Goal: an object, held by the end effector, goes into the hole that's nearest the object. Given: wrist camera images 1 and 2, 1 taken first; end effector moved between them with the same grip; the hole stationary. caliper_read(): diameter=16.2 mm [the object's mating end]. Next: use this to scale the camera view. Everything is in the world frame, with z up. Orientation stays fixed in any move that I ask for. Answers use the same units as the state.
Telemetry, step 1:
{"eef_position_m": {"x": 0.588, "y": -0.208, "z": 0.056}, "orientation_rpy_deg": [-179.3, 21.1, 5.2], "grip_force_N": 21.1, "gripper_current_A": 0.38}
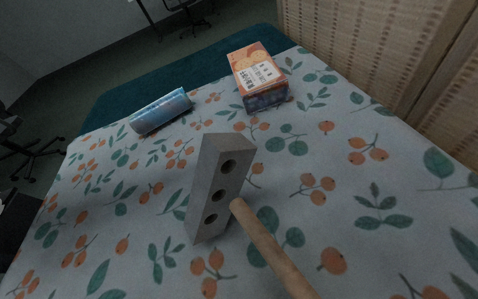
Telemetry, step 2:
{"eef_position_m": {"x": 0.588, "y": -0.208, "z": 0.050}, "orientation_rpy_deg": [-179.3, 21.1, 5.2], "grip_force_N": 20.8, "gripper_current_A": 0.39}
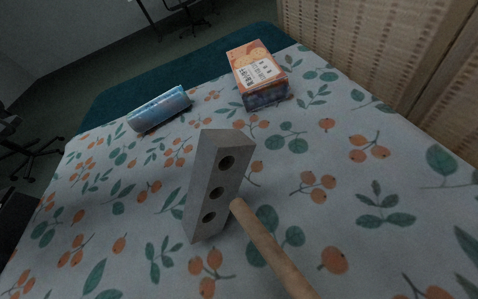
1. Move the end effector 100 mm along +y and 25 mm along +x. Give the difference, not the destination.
{"x": 0.025, "y": 0.100, "z": 0.000}

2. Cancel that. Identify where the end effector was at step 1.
{"x": 0.588, "y": -0.208, "z": 0.056}
